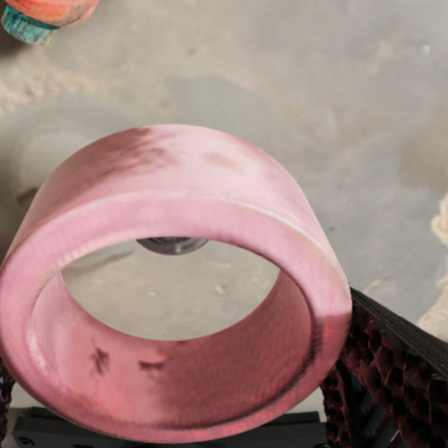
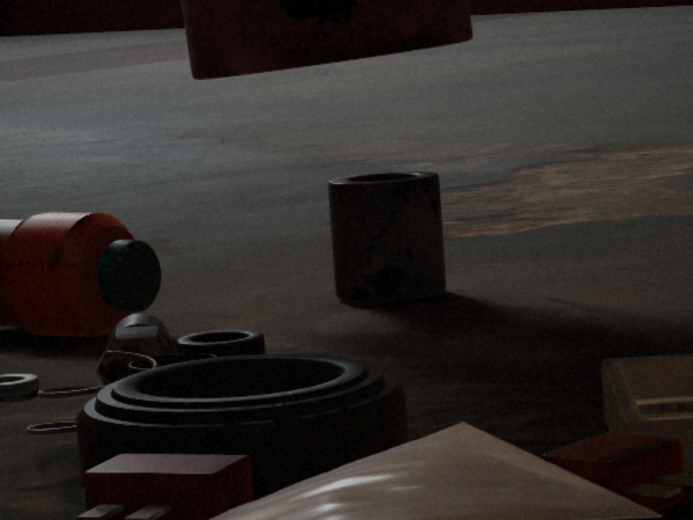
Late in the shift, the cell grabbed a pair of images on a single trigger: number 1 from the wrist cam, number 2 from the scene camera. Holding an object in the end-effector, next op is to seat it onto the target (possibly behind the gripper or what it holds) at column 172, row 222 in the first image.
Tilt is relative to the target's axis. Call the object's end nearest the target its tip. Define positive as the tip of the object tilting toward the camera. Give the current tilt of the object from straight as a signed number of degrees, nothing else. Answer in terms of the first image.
-4.3
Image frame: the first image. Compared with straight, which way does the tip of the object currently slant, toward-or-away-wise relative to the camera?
Away from the camera
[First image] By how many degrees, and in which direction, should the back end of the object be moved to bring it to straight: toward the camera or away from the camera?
4.3°, away from the camera
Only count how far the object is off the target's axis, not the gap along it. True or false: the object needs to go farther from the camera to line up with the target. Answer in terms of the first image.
True
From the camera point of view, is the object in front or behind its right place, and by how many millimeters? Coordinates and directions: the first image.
In front, 10.4 mm
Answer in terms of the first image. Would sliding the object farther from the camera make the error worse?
No
